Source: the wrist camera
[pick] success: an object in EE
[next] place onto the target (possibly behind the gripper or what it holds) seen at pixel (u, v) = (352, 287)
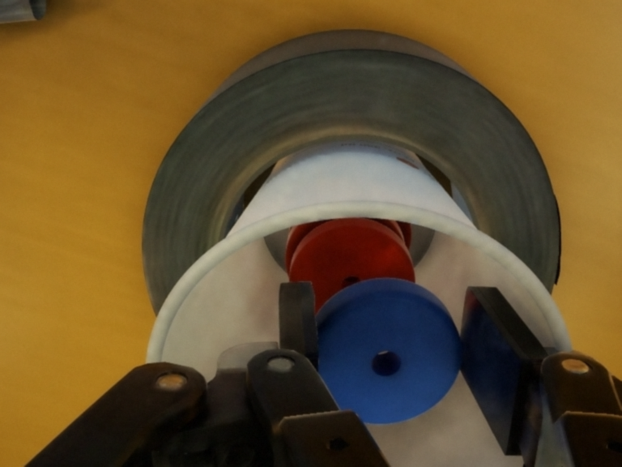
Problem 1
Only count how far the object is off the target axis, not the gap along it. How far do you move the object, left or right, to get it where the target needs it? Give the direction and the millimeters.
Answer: 6 mm left

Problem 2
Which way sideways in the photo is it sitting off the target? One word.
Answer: right

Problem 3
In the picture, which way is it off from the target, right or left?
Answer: right

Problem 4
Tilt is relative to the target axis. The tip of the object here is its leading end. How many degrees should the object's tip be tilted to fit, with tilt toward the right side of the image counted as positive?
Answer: 4°

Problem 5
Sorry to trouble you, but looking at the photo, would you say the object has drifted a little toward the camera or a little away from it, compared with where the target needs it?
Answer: toward

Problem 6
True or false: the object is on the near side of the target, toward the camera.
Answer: True
